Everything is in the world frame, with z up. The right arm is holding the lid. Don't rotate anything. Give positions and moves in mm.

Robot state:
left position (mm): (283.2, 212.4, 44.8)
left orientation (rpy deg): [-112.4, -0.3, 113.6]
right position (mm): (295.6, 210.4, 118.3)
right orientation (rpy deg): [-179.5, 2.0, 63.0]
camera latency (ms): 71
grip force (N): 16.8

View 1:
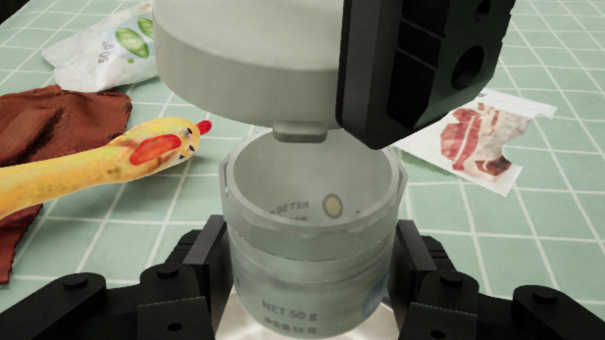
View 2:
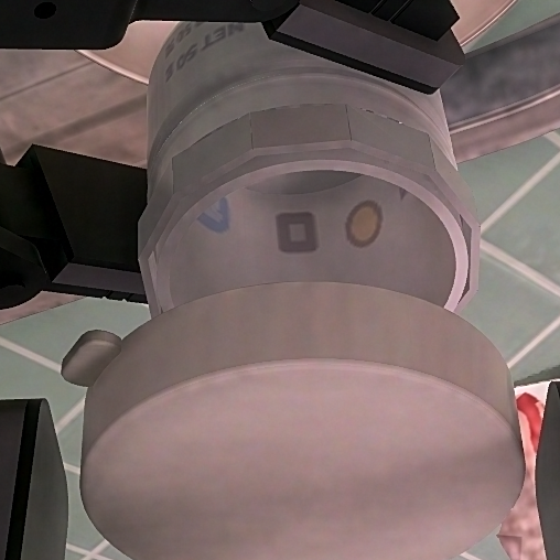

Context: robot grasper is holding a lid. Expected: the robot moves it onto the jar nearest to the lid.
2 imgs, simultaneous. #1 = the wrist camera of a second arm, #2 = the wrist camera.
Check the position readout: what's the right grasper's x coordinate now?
295.6

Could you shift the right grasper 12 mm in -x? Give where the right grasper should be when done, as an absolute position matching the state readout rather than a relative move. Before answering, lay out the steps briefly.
Now at (295.6, 210.4, 118.3)
Move by (-12.0, 0.0, 0.0)
x: 295.6 - 12.0 = 283.6
y: 210.4 + 0.0 = 210.4
z: 118.3 + 0.0 = 118.3
Final answer: (283.6, 210.4, 118.3)

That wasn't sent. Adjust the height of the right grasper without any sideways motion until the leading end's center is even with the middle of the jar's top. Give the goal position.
(295.6, 210.4, 84.1)
